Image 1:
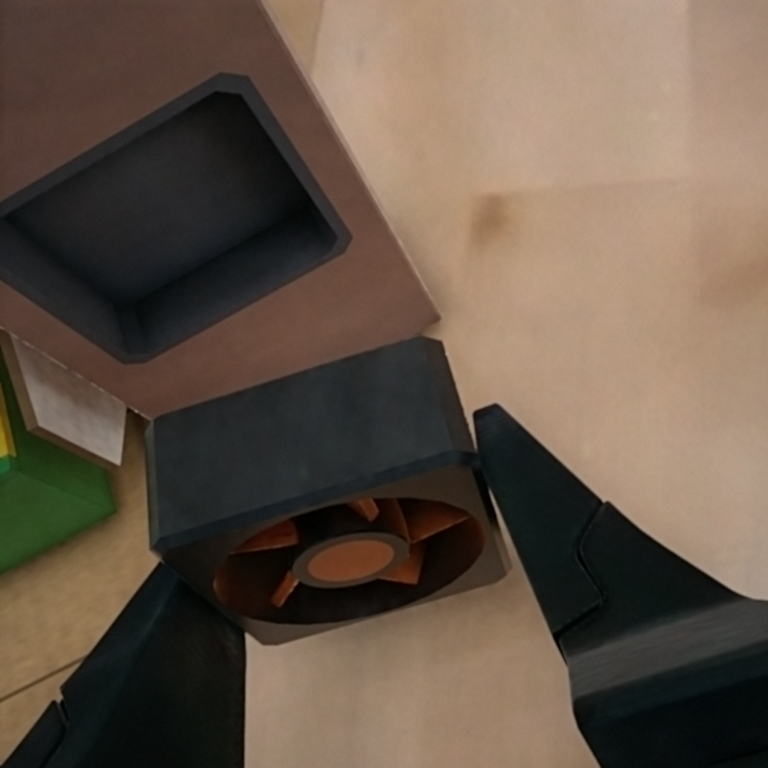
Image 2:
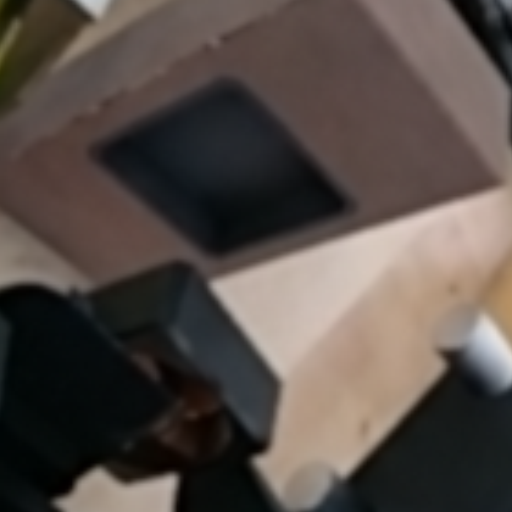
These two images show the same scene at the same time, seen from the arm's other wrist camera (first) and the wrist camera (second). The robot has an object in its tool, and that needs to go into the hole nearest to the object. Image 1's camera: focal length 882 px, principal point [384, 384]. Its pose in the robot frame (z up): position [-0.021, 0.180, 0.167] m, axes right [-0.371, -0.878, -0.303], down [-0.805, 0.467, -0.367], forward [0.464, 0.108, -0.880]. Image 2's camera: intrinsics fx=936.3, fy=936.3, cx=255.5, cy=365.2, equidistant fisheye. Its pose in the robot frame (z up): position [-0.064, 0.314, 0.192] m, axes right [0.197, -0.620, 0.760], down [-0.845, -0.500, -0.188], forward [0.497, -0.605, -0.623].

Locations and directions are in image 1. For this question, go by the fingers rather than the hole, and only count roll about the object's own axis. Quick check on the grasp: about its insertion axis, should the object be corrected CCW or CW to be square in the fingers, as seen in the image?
CCW
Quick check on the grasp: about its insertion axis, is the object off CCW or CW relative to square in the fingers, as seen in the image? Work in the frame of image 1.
CW
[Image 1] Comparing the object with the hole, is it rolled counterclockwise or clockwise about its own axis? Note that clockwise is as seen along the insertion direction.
Clockwise
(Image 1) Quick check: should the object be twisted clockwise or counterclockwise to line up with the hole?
counterclockwise
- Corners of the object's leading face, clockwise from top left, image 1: [135, 417], [436, 322], [483, 470], [248, 540]
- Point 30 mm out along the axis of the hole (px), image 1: [231, 395]
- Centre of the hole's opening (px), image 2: [220, 179]
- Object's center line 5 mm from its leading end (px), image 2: [155, 363]
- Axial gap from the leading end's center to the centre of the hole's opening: 38 mm
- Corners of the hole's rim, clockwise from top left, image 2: [91, 152], [231, 81], [352, 208], [212, 257]
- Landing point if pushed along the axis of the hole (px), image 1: [252, 259]
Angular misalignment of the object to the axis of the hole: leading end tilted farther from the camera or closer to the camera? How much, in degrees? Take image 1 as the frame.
7 deg farther
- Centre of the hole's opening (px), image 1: [176, 242]
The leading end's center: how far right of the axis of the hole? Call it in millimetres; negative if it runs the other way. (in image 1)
11
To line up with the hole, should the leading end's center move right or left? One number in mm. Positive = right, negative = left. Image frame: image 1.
-11
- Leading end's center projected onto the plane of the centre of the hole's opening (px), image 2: [200, 214]
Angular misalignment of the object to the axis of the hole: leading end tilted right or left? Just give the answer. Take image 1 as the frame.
Right
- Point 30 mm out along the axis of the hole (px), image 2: [189, 283]
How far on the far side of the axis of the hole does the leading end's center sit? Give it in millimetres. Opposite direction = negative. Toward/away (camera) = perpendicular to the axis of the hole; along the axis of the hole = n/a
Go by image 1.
11
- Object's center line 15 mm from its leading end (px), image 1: [346, 535]
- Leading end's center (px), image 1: [329, 446]
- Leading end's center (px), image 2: [161, 347]
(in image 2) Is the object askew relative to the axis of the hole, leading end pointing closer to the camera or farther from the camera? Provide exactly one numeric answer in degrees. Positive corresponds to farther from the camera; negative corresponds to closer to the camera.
12
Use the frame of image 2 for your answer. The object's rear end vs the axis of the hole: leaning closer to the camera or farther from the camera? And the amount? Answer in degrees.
12 deg closer
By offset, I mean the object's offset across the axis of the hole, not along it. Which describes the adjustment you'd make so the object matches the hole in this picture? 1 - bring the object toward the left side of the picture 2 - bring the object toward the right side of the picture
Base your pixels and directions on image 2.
2
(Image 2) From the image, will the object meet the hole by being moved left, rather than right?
No
